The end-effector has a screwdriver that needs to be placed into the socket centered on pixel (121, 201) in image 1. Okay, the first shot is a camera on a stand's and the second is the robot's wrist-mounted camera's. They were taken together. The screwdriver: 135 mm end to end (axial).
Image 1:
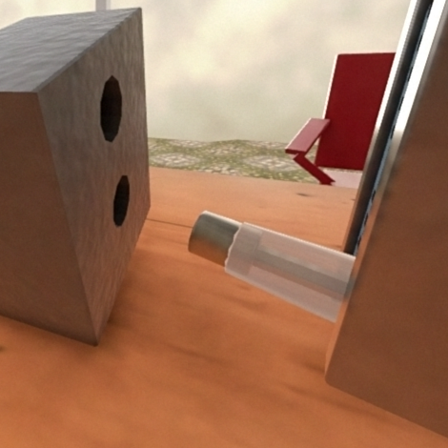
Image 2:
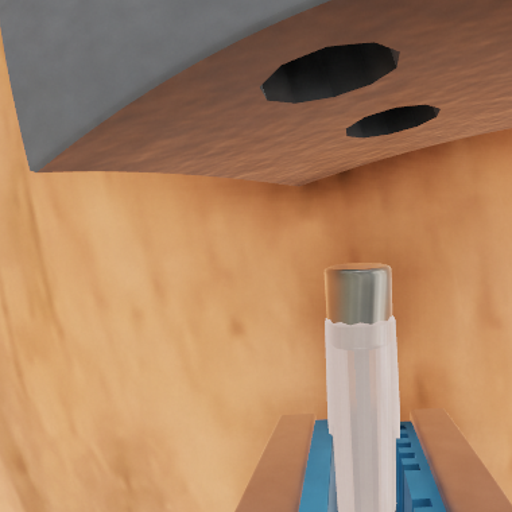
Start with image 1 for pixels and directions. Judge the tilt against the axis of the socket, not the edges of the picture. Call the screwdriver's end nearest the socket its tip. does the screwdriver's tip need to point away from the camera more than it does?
no
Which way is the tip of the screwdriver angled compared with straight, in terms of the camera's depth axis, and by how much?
Away from the camera, 9°
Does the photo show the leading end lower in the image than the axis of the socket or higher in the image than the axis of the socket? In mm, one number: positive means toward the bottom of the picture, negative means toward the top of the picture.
4.0
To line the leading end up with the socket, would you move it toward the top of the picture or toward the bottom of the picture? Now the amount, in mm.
up, 4.0 mm
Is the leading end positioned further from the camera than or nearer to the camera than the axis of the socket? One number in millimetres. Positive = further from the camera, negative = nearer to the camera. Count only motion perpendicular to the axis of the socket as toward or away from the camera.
-9.1
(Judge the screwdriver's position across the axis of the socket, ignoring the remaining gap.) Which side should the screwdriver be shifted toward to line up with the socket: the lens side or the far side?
the far side
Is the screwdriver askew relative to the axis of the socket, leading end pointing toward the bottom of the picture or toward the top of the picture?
up
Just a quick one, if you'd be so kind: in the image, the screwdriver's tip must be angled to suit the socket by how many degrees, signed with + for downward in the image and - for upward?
+12°
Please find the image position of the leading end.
[196, 231]
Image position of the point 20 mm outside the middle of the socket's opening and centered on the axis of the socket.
[208, 213]
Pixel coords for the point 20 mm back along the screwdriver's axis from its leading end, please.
[313, 277]
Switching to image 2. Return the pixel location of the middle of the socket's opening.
[392, 121]
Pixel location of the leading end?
[357, 265]
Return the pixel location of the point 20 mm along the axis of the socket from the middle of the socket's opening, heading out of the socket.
[432, 258]
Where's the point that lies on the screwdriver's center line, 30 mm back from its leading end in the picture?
[365, 462]
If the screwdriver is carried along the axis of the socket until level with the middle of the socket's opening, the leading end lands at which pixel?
[319, 139]
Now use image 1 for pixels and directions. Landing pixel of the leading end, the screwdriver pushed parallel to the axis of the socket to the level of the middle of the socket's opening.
[107, 216]
